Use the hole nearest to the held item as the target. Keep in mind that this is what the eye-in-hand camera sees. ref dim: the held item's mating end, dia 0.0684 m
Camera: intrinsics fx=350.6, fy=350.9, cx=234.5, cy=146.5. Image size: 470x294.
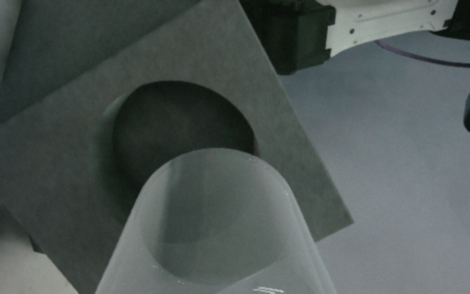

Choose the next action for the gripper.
Tilt the held item's back end 4 deg toward the camera, pivoting on its leading end. Move the held item 22 mm left and 18 mm toward the camera. Then slide it straight in.
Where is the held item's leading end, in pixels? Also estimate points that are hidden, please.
(216, 223)
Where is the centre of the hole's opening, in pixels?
(175, 167)
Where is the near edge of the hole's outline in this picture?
(188, 82)
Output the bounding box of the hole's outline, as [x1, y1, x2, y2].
[88, 80, 260, 243]
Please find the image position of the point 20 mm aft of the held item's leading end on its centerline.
(216, 254)
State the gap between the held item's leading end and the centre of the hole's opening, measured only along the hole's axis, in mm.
11
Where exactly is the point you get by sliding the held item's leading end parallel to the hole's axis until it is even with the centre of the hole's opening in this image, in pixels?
(217, 212)
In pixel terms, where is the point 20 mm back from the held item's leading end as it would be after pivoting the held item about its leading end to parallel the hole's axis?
(215, 250)
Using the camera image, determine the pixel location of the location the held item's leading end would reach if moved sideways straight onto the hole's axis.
(171, 176)
